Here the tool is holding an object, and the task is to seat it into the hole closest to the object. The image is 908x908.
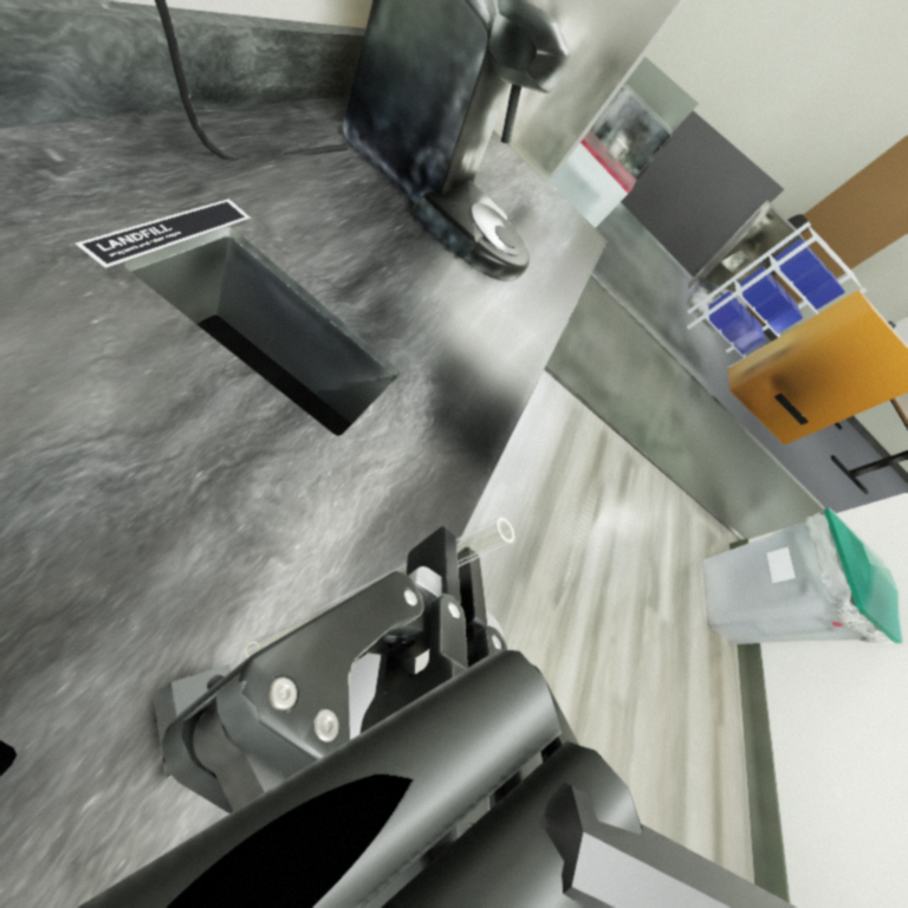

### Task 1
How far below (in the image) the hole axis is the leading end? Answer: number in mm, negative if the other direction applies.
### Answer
-9.7
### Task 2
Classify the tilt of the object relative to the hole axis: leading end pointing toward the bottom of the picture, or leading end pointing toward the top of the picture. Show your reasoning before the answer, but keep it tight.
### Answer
Leading end at (252, 650)
50 mm back along its center line: (292, 631)
If it were straight, that would be at (292, 615)
The difference has a component of 13.5 px toward the bottom of the picture
At about 1.67 px/mm, that's 13.5 / 1.67 = 8.1 mm
Its back end leans asin(8.1 / 50) = 9° that way, so its leading end points toward the top of the picture
So: Up
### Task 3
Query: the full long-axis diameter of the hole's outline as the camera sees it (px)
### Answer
21
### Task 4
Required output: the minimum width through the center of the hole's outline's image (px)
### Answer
19
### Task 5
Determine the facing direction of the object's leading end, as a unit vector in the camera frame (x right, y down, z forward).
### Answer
[-0.71, 0.46, 0.53]
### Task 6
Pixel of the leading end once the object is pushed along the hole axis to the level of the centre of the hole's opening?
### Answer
(227, 671)
